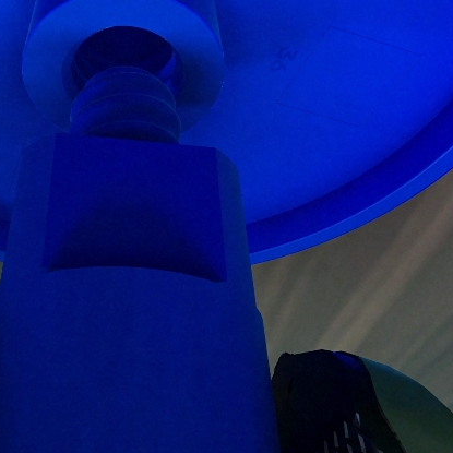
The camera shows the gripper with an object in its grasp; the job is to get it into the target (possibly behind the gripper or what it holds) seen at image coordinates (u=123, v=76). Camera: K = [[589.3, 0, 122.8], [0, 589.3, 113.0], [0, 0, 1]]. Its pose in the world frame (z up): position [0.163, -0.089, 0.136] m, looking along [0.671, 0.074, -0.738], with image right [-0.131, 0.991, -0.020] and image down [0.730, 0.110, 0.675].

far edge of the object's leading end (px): [124, 121]
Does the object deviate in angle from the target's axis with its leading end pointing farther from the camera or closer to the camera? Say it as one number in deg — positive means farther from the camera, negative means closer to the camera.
-6.7
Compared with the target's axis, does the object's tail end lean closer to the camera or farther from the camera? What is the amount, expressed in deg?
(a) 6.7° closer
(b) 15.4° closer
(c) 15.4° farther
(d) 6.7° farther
d
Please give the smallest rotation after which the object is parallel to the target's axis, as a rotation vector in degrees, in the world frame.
[1, -7, 0]
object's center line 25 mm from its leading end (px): [122, 196]
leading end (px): [125, 93]
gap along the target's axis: 5.8 mm
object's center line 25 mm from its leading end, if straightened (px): [122, 186]
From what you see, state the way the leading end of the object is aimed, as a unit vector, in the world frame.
[-0.12, -0.01, -0.99]
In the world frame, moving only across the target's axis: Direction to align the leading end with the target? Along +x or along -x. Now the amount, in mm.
0.0 mm
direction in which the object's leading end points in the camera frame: [0.02, -0.76, 0.65]
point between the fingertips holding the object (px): [119, 326]
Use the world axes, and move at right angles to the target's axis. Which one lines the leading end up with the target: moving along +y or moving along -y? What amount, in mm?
0.4 mm -y
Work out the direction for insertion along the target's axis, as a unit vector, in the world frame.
[0.00, 0.00, -1.00]
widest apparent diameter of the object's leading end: 85 px
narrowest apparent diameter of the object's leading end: 58 px
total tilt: 6.7°
